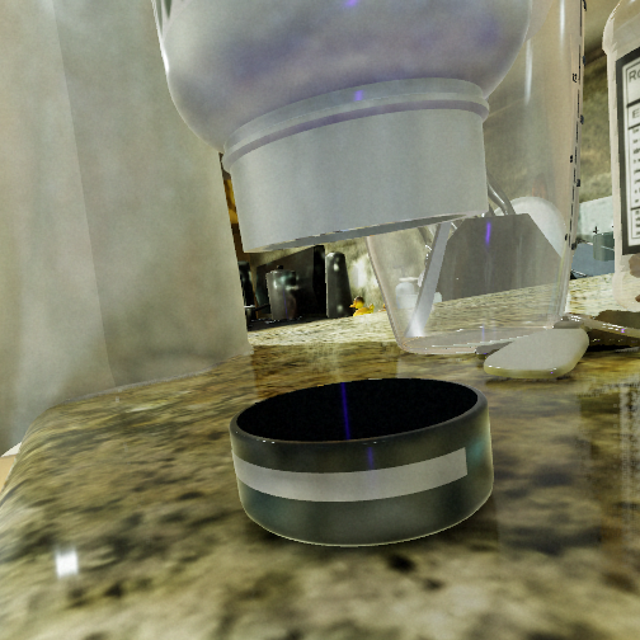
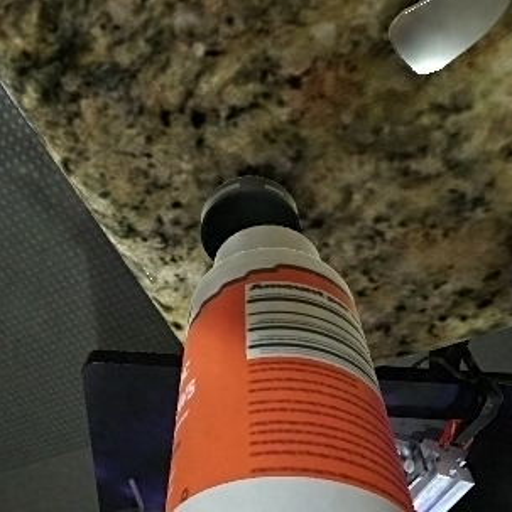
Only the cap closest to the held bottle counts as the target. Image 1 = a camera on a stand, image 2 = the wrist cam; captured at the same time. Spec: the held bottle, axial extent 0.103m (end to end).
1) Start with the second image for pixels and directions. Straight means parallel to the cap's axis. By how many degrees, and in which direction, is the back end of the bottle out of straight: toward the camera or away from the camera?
2.8°, away from the camera
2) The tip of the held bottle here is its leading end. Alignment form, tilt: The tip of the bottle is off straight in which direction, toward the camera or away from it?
The tip is off straight by 2.8° toward the camera.
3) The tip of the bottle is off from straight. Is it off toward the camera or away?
toward
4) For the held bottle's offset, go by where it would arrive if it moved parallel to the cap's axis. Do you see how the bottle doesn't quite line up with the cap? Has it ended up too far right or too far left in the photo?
It's ended up too far right.
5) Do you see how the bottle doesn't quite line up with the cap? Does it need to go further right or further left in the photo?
It needs to go further left.
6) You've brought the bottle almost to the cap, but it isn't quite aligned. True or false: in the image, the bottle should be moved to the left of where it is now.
True
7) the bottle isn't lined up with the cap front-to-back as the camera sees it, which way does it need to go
back, away from the camera
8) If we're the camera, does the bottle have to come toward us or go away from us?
away from us
